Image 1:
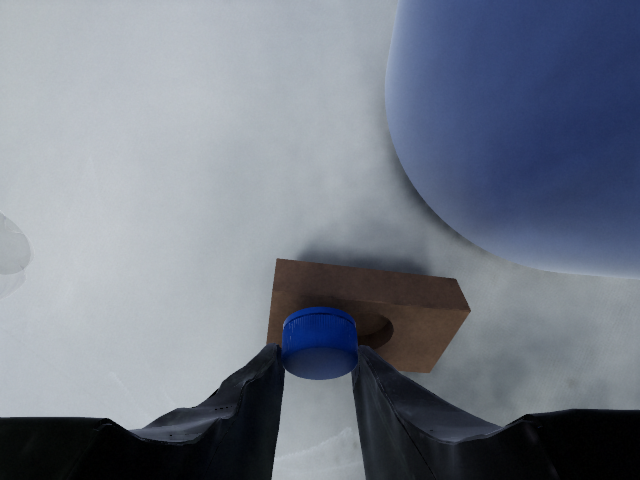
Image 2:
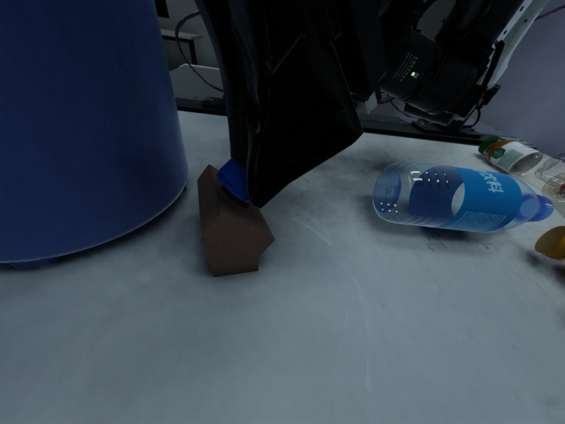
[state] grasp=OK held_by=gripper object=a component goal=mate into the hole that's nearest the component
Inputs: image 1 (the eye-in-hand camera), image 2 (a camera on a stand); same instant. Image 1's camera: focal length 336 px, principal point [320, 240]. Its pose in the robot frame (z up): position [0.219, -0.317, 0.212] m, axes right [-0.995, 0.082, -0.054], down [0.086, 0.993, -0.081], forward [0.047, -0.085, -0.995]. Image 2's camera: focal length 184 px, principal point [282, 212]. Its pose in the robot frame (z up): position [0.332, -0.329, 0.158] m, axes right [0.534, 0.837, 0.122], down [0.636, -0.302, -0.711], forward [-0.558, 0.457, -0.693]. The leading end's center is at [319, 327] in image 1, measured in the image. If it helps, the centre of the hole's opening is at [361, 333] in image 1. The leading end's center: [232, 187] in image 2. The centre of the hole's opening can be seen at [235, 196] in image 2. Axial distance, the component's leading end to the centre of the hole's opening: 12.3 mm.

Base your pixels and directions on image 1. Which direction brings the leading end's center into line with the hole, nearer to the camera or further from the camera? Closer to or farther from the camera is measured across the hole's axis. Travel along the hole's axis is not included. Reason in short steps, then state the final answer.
Image 1: leading end at [319, 327], hole at [361, 333]
Image 2: leading end at [232, 187], hole at [235, 196]
Let g be the gap along the axis, d the offset away from image 1's camera, and s the offset to the right in image 1
s ≈ -17.9 mm
In image 1 it looks -3.9 mm out along the axis: 0.81 g + 0.59 d + 0.04 s = -3.9
In image 2 it looks -5.2 mm across the axis (right is positive): 0.76 d - 0.65 s = -5.2
Solving: g = 12.2 mm, d = -22.2 mm
Answer: further
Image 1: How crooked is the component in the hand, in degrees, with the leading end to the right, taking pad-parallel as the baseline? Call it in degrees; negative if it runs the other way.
0
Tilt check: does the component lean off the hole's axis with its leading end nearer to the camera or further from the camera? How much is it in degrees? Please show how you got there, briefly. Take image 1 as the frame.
If it were straight, the component would be seen about 52° from end-on
It's seen about 59° from end-on
Its tail end leans 59 - 52 = 7° further from the camera, so its leading end points nearer to the camera
Answer: nearer, 7°
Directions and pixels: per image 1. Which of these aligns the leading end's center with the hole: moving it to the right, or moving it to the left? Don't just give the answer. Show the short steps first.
Leading end at [319, 327], hole at [361, 333]
Gap along the axis ≈ 12.3 mm
Pushed straight in, it lands at [319, 304]
Its miss has a component of 39.7 px to the left
Scale that way ≈ 2.22 px/mm
Offset = 39.7 / 2.22 = 17.9 mm
Answer: right
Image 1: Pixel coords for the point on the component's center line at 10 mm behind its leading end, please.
[319, 350]
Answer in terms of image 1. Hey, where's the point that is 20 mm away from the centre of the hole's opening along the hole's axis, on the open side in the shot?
[366, 372]
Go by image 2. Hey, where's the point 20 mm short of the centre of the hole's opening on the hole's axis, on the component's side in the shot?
[249, 178]
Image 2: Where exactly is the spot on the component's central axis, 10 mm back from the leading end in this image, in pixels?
[242, 178]
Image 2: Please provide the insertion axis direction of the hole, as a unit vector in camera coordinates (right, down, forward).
[-0.66, 0.73, 0.20]
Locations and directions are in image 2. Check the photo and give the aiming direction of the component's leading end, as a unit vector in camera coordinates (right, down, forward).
[-0.72, 0.68, 0.11]
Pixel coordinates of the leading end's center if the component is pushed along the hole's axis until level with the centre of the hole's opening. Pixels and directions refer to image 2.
[222, 200]
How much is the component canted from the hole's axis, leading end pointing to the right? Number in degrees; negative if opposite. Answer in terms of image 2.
-6
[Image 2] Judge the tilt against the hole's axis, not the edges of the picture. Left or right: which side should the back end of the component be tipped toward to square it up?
Left
